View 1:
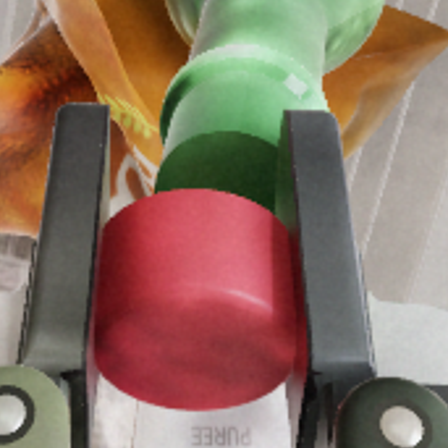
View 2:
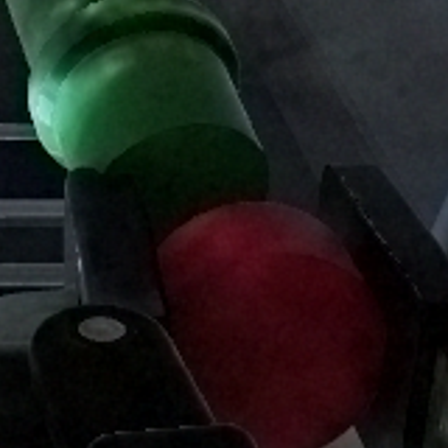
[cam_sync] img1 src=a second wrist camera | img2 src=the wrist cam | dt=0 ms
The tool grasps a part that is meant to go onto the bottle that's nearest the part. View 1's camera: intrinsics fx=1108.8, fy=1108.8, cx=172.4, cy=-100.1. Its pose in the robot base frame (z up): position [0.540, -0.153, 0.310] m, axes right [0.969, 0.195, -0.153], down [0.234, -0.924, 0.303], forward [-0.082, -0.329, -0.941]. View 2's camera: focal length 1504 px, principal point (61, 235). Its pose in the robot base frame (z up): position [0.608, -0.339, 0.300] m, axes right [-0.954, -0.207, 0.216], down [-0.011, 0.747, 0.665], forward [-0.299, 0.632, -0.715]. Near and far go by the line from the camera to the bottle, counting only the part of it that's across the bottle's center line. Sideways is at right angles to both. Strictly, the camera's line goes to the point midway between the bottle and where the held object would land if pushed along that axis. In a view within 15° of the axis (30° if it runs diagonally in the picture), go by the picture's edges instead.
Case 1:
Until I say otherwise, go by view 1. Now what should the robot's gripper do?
Tilt the part's back end 9° left and 17° toward the camera, pivoting on its leading end. Move the part 3.2 mm right and 1.7 mm away from the camera. Then guide it straight on.
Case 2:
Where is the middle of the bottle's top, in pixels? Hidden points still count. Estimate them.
(230, 200)
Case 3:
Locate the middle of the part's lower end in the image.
(194, 252)
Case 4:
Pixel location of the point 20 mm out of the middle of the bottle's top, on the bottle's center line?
(213, 294)
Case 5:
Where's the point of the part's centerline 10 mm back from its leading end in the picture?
(193, 325)
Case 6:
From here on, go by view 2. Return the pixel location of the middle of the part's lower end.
(243, 303)
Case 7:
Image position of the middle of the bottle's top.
(180, 198)
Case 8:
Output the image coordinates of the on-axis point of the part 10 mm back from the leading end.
(264, 349)
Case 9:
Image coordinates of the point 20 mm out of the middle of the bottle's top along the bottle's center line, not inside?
(233, 324)
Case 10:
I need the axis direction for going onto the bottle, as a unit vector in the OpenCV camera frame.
[-0.22, -0.66, 0.72]
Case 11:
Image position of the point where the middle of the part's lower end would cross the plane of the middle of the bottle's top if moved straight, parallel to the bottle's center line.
(203, 209)
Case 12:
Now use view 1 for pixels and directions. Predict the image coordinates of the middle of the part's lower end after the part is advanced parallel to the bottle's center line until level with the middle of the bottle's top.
(209, 184)
